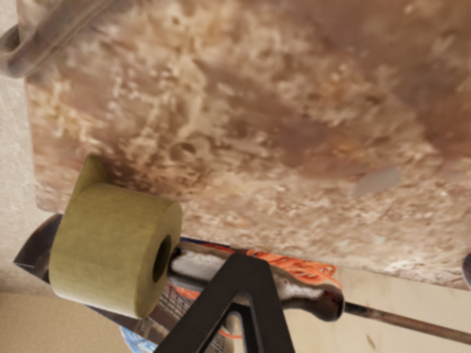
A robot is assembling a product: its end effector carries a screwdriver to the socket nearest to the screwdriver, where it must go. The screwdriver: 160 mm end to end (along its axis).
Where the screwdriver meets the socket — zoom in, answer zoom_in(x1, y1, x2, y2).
zoom_in(130, 103, 380, 353)
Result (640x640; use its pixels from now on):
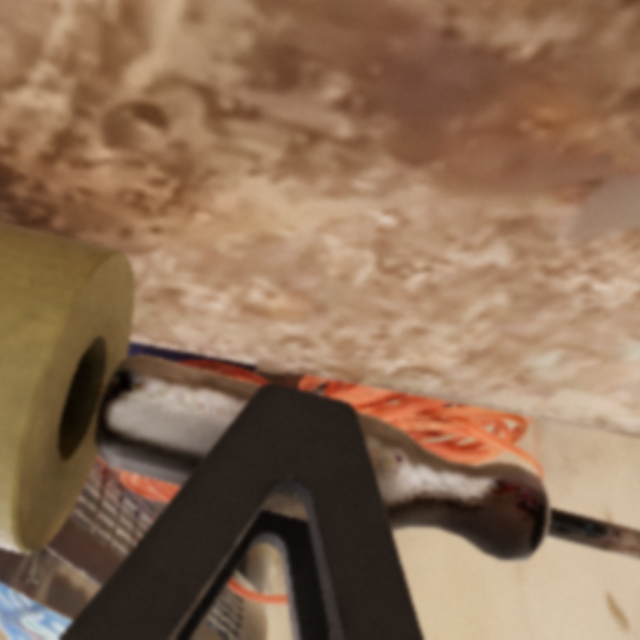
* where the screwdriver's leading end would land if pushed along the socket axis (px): [86, 398]
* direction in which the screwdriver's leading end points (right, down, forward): [-0.97, -0.23, 0.08]
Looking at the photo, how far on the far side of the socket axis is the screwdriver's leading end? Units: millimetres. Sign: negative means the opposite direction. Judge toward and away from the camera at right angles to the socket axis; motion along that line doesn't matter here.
2
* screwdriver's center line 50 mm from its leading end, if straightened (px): [417, 485]
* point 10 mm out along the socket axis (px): [145, 413]
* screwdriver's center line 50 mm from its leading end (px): [415, 485]
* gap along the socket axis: 3 mm
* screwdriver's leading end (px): [103, 402]
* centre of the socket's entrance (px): [84, 396]
